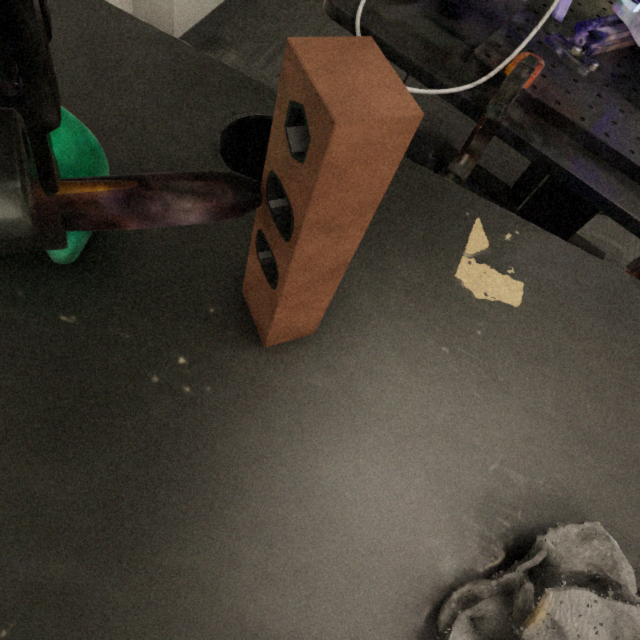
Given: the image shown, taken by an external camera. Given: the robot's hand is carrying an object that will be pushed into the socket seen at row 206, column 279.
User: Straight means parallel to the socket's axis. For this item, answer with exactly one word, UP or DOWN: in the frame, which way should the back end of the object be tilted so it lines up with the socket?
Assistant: DOWN
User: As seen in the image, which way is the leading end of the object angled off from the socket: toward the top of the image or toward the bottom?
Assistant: bottom
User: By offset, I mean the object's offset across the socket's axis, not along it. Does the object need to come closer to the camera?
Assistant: Yes.
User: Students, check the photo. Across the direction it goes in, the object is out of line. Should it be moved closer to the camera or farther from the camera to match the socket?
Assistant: Closer
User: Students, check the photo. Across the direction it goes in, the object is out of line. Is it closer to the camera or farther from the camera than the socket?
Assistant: Farther
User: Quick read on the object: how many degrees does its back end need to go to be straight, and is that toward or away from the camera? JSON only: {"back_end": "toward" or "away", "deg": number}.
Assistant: {"back_end": "toward", "deg": 2.8}
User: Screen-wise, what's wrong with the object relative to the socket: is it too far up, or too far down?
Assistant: It's too far up on the screen.
